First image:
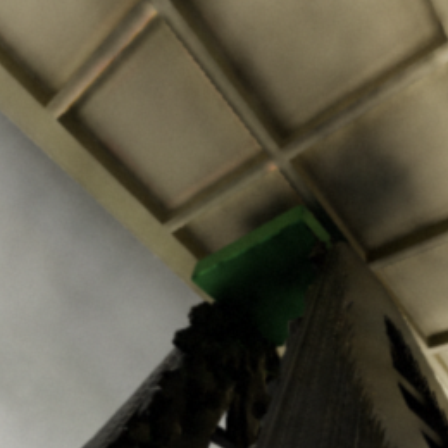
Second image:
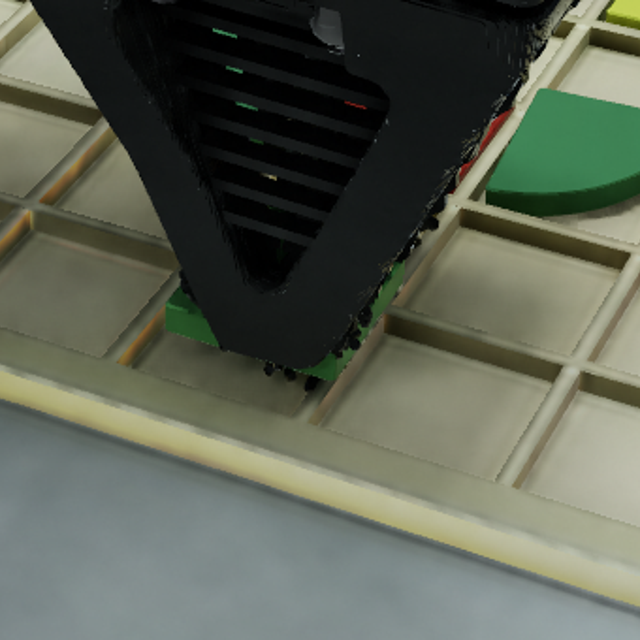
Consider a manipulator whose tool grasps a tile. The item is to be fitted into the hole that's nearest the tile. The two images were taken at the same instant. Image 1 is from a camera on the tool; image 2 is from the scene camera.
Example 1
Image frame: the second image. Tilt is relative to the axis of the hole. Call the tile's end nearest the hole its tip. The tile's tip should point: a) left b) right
b
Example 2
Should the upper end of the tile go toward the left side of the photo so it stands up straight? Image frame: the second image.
Yes
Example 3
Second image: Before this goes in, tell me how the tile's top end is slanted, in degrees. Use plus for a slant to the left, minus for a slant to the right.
-2°
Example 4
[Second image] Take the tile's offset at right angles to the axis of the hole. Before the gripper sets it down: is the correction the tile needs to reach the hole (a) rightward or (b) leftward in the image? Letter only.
b
